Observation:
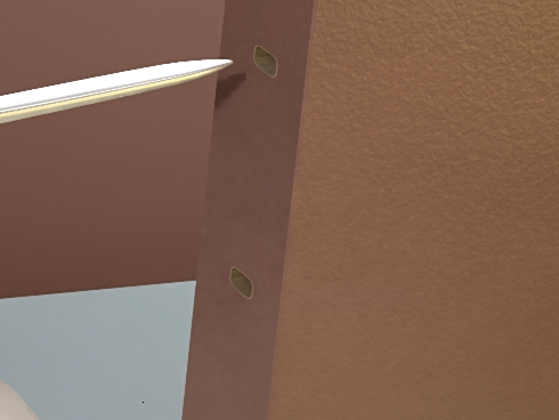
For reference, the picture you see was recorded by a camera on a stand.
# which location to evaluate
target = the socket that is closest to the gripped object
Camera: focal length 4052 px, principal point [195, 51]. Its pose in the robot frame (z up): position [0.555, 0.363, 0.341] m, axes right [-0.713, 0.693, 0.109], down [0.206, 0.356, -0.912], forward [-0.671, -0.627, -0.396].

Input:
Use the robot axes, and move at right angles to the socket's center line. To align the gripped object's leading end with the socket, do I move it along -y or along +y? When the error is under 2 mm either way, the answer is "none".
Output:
-y

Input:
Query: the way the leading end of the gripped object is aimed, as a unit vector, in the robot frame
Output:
[-0.99, 0.12, 0.00]

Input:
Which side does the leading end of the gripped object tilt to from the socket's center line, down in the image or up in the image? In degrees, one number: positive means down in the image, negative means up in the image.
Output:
-3.6

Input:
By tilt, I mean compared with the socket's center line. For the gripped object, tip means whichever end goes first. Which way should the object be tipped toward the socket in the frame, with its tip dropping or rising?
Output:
dropping

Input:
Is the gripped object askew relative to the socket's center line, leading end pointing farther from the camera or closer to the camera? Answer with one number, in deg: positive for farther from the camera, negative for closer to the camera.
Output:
6.7

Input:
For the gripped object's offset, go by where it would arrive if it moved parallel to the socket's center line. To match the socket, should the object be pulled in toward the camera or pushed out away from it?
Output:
Pushed out

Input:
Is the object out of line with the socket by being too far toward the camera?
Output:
Yes

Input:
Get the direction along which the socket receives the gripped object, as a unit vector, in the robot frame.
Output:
[-0.97, 0.25, 0.00]
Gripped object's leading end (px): [231, 61]
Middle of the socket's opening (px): [265, 61]
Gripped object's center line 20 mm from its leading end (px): [126, 83]
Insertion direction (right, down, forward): [0.86, -0.11, 0.49]
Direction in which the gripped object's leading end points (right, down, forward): [0.79, -0.16, 0.59]
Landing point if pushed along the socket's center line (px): [275, 55]
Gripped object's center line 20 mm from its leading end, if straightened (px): [117, 76]
